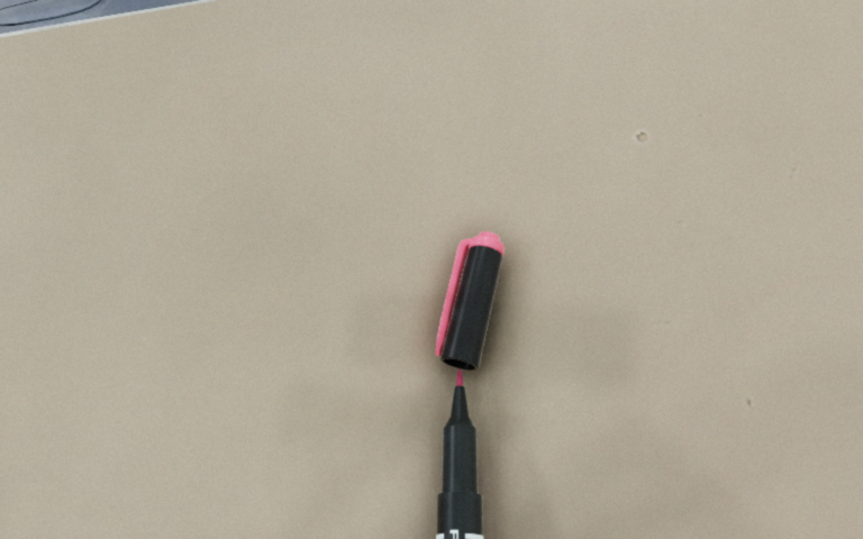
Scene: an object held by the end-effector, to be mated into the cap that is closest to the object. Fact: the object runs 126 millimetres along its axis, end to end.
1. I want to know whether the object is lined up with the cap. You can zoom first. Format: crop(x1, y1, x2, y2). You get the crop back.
crop(390, 320, 530, 460)
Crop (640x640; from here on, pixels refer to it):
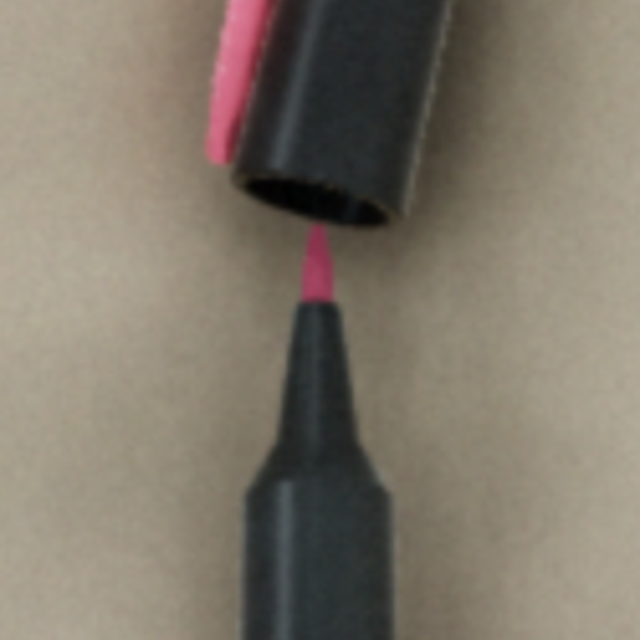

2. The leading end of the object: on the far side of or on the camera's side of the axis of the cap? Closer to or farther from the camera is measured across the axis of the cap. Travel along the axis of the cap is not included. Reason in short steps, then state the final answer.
Leading end at (317, 223), cap at (315, 201)
Gap along the axis ≈ 1.7 mm
Pushed straight in, it lands at (324, 195)
Its miss has a component of 8.2 px towards the camera
Scale that way ≈ 3.94 px/mm
Offset = 8.2 / 3.94 = 2.1 mm
=> camera's side

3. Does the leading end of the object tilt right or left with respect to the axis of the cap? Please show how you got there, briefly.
Leading end at (317, 223)
20 mm back along its center line: (318, 578)
If it were straight, that would be at (234, 576)
The difference has a component of 80.8 px right
At about 18.66 px/mm, that's 80.8 / 18.66 = 4.3 mm
Its back end leans asin(4.3 / 20) = 12° that way, so its leading end points left
=> left

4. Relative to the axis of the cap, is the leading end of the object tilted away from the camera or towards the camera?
away
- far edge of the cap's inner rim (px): (312, 218)
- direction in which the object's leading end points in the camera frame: [0.03, -0.85, 0.52]
